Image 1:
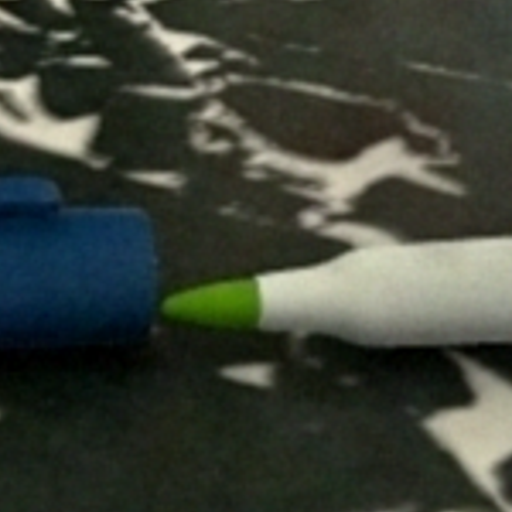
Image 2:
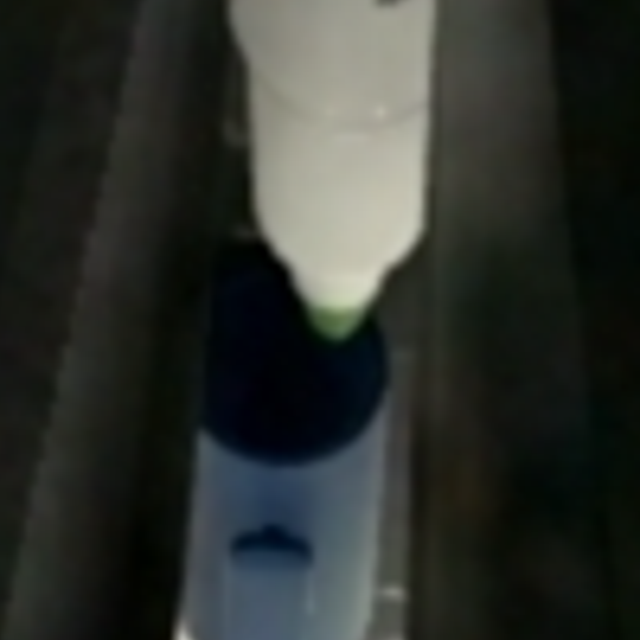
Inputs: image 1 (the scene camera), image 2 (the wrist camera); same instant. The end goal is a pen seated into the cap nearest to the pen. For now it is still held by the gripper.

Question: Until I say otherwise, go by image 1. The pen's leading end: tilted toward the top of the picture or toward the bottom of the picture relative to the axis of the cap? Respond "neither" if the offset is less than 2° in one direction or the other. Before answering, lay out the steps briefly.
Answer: Leading end at (161, 308)
20 mm back along its center line: (403, 294)
If it were straight, that would be at (403, 301)
The difference has a component of 6.6 px toward the top of the picture
At about 12.36 px/mm, that's 6.6 / 12.36 = 0.5 mm
Its rear end leans asin(0.5 / 20) = 1° that way, so its leading end points toward the bottom of the picture
So: neither

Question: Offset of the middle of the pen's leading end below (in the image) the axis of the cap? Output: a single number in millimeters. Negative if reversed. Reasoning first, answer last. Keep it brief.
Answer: Leading end at (161, 308), cap at (141, 274)
Gap along the axis ≈ 1.3 mm
Pushed straight in, it lands at (146, 308)
Its miss has a component of 34.4 px toward the bottom of the picture
Scale that way ≈ 12.5 px/mm
Offset = 34.4 / 12.5 = 2.8 mm
So: 2.8

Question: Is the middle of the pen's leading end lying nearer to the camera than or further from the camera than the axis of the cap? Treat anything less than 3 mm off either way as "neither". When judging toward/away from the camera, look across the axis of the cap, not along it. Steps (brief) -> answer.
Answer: Image 1: leading end at (161, 308), cap at (141, 274)
Image 2: leading end at (334, 325), cap at (284, 365)
Let g be the gap along the axis, d the offset away from image 1's camera, and s the offset downward in image 1
s ≈ 2.8 mm
In image 1 it looks 1.5 mm out along the axis: 0.98 g - 0.22 d = 1.5
In image 2 it looks 2.5 mm across the axis (right is positive): -0.87 d + 0.49 s = 2.5
Solving: g = 1.2 mm, d = -1.3 mm
So: neither
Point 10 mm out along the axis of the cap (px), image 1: (261, 271)
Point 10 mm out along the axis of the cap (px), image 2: (287, 290)
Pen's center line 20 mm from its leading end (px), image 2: (343, 171)
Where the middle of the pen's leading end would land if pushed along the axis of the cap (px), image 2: (333, 334)
